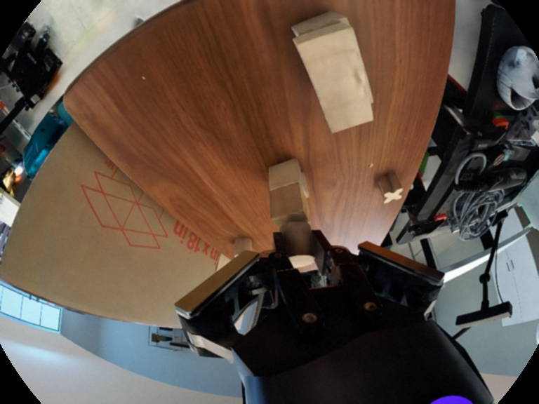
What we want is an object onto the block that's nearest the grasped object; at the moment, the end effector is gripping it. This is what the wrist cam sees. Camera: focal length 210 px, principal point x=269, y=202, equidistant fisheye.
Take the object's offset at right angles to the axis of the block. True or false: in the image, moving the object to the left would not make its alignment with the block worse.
True
